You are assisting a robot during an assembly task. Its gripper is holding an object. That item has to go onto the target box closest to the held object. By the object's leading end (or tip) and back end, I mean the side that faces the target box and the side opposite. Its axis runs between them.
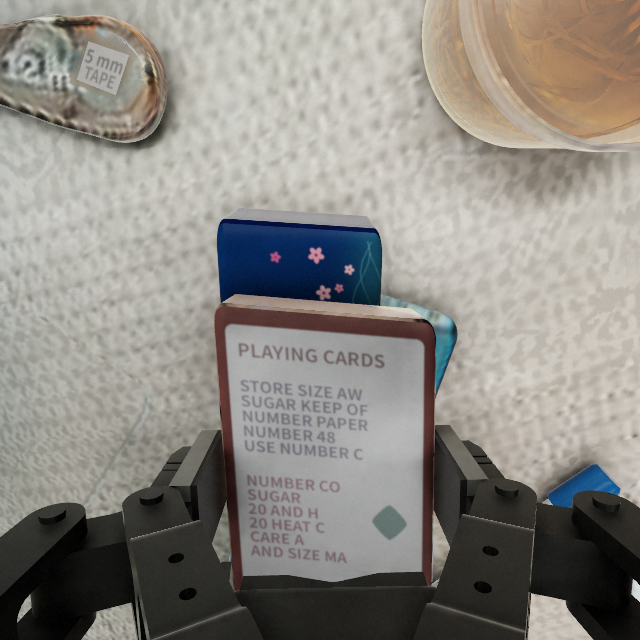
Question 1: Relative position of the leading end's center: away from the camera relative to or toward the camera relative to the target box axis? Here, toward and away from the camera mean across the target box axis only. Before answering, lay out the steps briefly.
Leading end at (325, 473), target box at (301, 459)
Gap along the axis ≈ 14.1 mm
Pushed straight on, it lands at (326, 449)
Its miss has a component of 11.6 px toward the camera
Scale that way ≈ 2.34 px/mm
Offset = 11.6 / 2.34 = 5.0 mm
So: Toward
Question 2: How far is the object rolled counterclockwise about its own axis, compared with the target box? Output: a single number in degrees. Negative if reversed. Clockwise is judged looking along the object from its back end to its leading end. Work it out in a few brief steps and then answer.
Across its leading end, its midline runs from (234, 474) to (417, 473)
Matched to the target box, that would run from (234, 473) to (417, 474)
So it's rolled about 1° counterclockwise
So: 1
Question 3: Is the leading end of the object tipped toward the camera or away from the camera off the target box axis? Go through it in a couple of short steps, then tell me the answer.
If it were straight, the object would be seen about 37° from end-on
It's seen about 27° from end-on
Its back end leans 37 - 27 = 10° toward the camera, so its leading end points away from the camera
So: Away
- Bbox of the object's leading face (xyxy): [227, 295, 421, 634]
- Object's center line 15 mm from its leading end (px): (326, 497)
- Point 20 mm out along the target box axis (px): (298, 496)
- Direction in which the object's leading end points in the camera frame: [0.00, -0.16, 0.99]
